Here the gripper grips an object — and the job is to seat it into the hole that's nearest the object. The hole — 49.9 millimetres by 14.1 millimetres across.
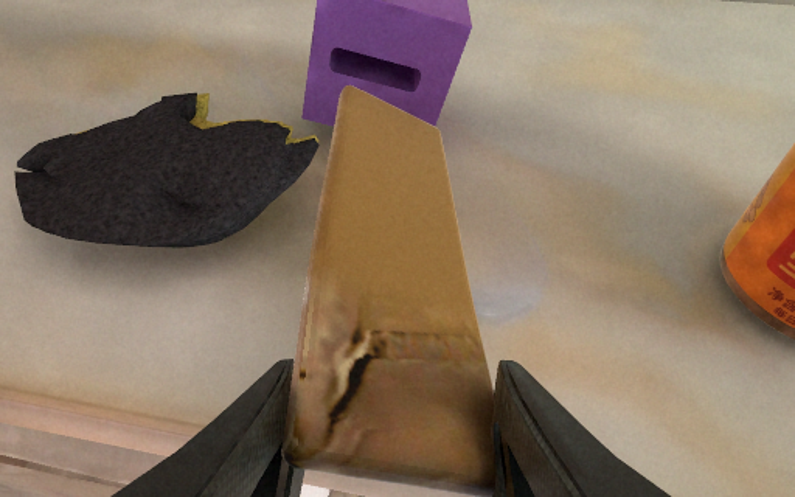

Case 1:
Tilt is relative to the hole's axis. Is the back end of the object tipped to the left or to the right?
right
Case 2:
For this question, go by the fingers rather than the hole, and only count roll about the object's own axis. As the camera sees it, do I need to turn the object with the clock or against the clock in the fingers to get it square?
against
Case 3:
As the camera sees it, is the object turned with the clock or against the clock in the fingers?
with
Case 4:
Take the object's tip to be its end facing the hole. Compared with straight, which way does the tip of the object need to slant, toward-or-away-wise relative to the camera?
Toward the camera
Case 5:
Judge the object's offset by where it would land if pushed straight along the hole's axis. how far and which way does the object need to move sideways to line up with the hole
9 mm left
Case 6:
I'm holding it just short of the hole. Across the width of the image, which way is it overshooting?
To the right.
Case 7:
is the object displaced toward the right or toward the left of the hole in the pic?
toward the right
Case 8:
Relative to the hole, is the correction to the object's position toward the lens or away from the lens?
Away from the lens
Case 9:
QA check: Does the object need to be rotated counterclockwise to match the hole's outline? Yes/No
Yes
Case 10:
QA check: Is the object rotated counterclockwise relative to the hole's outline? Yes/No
No
